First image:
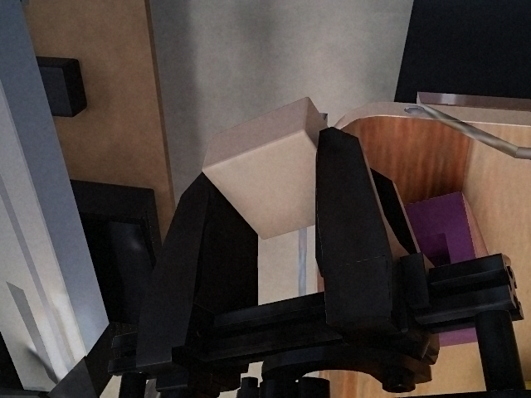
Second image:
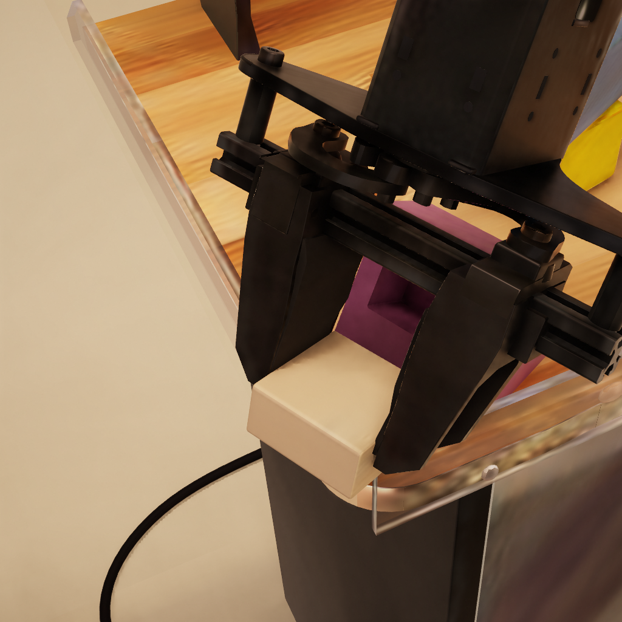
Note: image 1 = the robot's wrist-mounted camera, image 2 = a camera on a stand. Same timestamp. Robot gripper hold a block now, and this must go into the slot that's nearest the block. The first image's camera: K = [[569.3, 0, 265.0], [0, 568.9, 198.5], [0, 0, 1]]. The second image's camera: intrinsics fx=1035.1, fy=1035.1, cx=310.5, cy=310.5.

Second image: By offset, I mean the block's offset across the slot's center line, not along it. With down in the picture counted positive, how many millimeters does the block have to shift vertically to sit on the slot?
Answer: -15.5 mm
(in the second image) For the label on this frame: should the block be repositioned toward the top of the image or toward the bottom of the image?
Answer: Top
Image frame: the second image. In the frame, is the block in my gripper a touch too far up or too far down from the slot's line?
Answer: down
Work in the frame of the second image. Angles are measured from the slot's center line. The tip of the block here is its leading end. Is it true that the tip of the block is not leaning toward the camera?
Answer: No
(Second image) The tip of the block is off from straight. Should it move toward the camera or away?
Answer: away
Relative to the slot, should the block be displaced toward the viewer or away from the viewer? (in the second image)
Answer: Away from the viewer
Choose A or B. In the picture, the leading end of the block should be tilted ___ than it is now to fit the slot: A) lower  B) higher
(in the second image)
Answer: A
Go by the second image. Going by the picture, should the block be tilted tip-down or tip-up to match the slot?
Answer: tip-down
